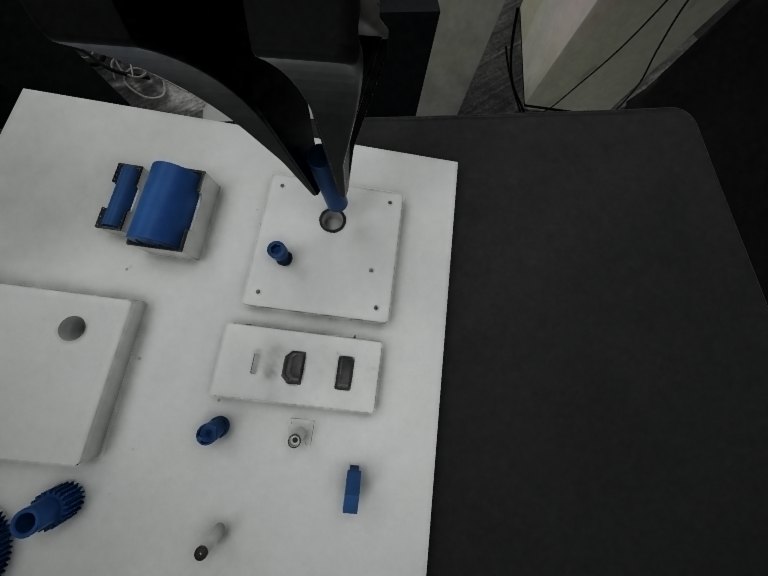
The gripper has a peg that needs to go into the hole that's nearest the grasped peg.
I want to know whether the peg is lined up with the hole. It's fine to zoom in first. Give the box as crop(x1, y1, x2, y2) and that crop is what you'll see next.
crop(270, 140, 390, 260)
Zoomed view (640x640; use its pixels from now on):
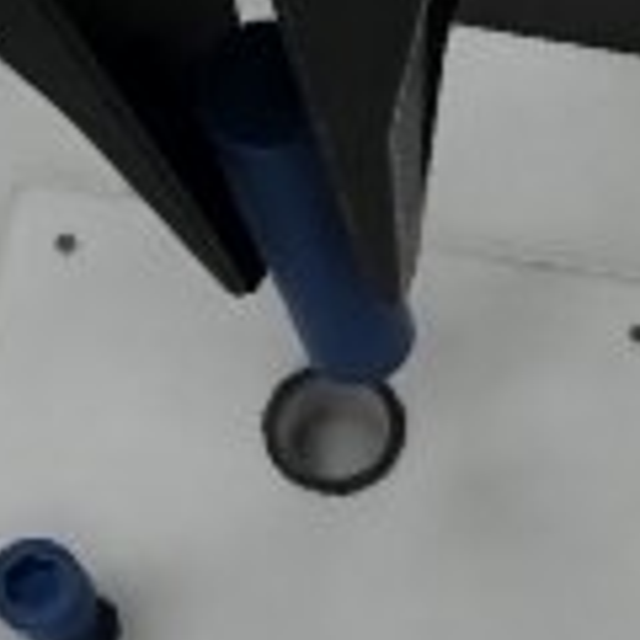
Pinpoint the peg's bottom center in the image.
[359, 334]
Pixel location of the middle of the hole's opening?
[334, 426]
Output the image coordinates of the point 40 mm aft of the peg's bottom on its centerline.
[294, 148]
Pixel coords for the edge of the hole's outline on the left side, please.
[278, 437]
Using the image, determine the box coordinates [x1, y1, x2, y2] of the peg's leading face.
[302, 282, 416, 387]
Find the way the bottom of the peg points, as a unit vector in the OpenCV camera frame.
[-0.01, 0.18, 0.98]
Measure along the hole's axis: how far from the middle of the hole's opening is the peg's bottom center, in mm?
19.9 mm
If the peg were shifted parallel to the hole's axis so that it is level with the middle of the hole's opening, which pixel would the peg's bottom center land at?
[372, 401]
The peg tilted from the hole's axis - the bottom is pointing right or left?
Right
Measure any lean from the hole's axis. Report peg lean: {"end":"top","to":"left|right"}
{"end":"top","to":"left"}
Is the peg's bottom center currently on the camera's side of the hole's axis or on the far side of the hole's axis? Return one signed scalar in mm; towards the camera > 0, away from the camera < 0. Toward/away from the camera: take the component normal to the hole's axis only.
-2.8
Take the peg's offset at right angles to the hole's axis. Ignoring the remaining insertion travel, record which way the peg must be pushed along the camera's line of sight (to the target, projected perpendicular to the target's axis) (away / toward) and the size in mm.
Toward, 2.8 mm
